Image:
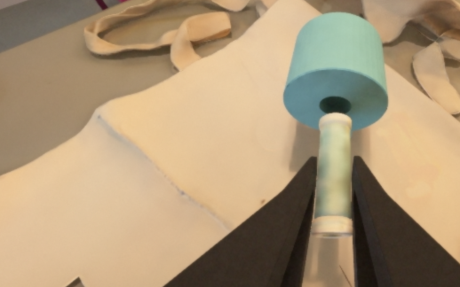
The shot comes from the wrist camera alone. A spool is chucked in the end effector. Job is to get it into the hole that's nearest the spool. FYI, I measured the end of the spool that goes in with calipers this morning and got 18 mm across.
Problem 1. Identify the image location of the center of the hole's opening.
(335, 106)
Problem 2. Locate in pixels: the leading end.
(335, 120)
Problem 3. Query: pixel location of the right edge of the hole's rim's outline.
(351, 107)
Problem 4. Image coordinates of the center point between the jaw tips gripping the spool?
(334, 166)
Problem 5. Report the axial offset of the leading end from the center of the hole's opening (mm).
10.3
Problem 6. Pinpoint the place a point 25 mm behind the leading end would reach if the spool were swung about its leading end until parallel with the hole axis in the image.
(333, 162)
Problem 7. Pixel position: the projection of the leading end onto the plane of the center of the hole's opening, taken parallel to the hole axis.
(336, 106)
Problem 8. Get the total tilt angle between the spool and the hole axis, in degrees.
2
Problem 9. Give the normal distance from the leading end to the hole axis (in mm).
0.7
